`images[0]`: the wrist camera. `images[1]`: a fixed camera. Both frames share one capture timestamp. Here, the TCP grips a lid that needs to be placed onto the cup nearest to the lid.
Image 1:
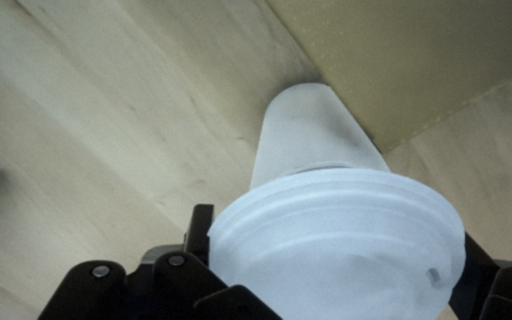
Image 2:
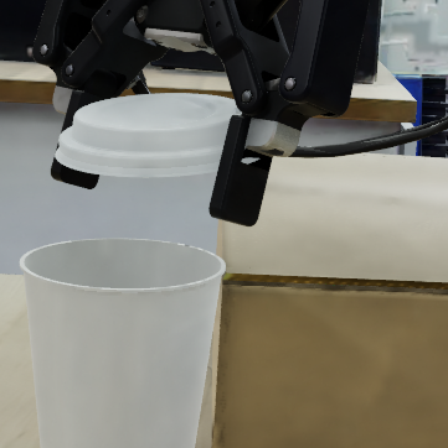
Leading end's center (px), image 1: x=330, y=260
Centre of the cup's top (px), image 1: x=326, y=232
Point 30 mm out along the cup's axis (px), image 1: x=335, y=289
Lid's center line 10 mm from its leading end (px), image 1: x=334, y=287
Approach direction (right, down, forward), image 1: [0.01, -0.58, 0.81]
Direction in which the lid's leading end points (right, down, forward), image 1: [0.02, -0.67, 0.74]
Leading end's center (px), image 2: x=163, y=149
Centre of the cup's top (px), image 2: x=123, y=261
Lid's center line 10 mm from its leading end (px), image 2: x=162, y=124
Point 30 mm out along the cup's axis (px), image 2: x=126, y=183
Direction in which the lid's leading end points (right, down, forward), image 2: [0.01, 0.96, 0.26]
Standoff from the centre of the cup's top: 0.039 m
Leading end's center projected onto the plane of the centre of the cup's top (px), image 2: x=160, y=247
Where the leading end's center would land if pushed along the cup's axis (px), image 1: x=318, y=184
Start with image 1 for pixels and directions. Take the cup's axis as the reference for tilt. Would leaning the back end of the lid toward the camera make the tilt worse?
No
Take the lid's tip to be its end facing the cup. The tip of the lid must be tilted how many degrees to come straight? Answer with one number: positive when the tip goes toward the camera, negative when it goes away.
-6°
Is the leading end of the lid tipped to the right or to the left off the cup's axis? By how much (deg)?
1° right
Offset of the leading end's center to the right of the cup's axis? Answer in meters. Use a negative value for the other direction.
0.000
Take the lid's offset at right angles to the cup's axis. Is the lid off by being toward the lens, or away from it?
Toward the lens, 28 mm.
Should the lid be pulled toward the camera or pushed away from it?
pushed
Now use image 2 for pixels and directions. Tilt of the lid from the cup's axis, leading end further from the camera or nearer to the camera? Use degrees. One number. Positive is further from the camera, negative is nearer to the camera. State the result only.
5
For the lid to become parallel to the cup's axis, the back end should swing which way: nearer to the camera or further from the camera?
Further
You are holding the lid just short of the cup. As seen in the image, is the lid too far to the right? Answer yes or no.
Yes
